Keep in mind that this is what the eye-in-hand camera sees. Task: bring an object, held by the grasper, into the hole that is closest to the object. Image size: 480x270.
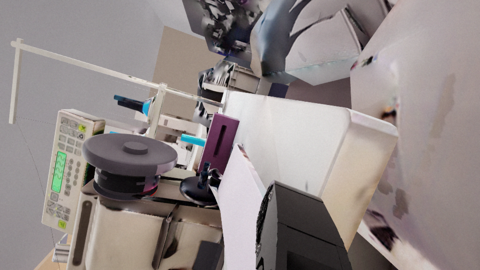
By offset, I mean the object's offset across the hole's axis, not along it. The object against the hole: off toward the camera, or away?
toward the camera
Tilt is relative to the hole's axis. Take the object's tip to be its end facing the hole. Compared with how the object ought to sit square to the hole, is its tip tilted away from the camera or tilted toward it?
Toward it
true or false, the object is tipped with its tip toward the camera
true
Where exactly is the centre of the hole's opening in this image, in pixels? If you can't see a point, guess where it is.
(219, 141)
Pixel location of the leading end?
(229, 167)
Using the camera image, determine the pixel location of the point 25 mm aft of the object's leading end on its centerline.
(231, 175)
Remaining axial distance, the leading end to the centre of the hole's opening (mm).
Can't tell exactly from this far: roughly 157 to 204 mm. A closer look would settle it.
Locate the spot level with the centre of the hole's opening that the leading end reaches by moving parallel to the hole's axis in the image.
(220, 136)
